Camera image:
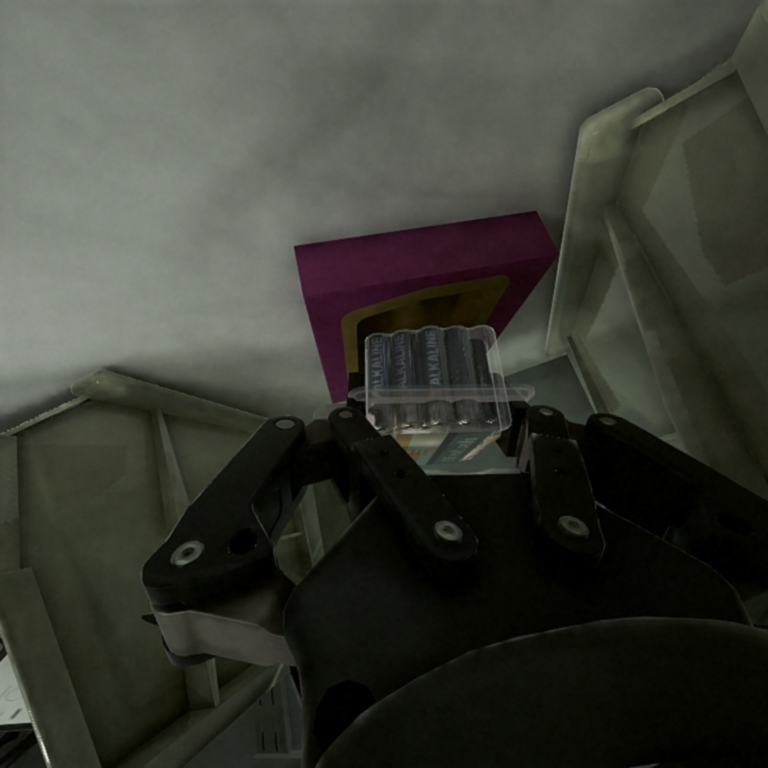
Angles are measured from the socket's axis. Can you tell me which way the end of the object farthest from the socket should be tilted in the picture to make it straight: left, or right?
Right

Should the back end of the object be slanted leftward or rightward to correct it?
It should be slanted rightward.

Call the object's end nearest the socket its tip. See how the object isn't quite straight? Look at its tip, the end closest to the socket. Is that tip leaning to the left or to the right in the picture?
Right

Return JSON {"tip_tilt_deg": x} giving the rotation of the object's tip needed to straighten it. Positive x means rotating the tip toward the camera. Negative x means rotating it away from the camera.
{"tip_tilt_deg": 5.9}

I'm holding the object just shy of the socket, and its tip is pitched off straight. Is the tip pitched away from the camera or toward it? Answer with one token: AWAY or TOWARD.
AWAY

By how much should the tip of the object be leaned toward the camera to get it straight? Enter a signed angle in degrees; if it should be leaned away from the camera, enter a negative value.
5.9°
